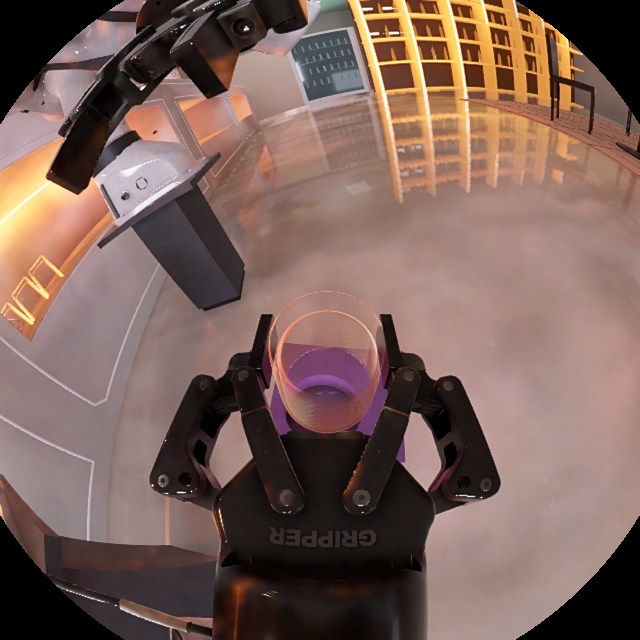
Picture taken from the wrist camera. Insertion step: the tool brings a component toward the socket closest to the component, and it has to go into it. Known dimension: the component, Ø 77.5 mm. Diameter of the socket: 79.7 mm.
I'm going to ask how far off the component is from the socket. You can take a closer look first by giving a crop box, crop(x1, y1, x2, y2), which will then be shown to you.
crop(220, 220, 490, 490)
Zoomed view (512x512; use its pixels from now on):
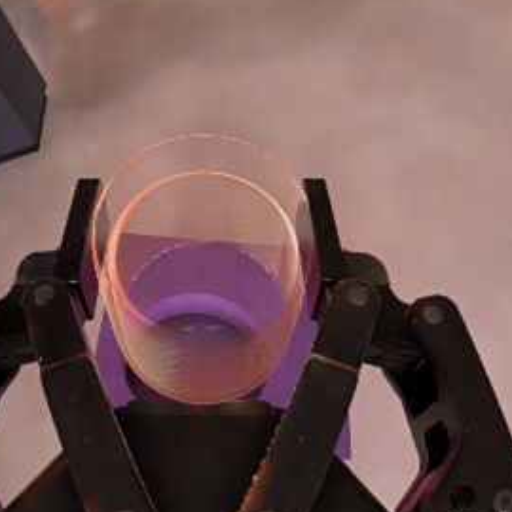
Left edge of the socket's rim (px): (122, 347)
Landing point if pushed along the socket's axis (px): (198, 362)
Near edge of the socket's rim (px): (188, 426)
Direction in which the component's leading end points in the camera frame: [0.03, 0.51, 0.86]
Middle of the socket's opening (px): (196, 356)
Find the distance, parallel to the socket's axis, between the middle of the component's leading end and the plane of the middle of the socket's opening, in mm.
Can't tell exactly from this far: roughly 30 to 57 mm. A closer look would help.
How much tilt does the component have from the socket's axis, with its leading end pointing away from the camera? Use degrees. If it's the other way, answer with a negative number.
13
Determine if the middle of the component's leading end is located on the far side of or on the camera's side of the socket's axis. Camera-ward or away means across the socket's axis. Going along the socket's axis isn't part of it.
Camera's side
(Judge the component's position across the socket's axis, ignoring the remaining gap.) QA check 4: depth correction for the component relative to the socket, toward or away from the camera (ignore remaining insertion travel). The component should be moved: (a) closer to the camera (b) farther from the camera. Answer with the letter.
b
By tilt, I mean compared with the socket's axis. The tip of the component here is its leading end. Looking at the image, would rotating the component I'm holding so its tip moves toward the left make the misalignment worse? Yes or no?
No
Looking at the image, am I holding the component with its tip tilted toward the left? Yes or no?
No
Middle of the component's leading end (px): (203, 317)
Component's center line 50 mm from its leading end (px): (203, 278)
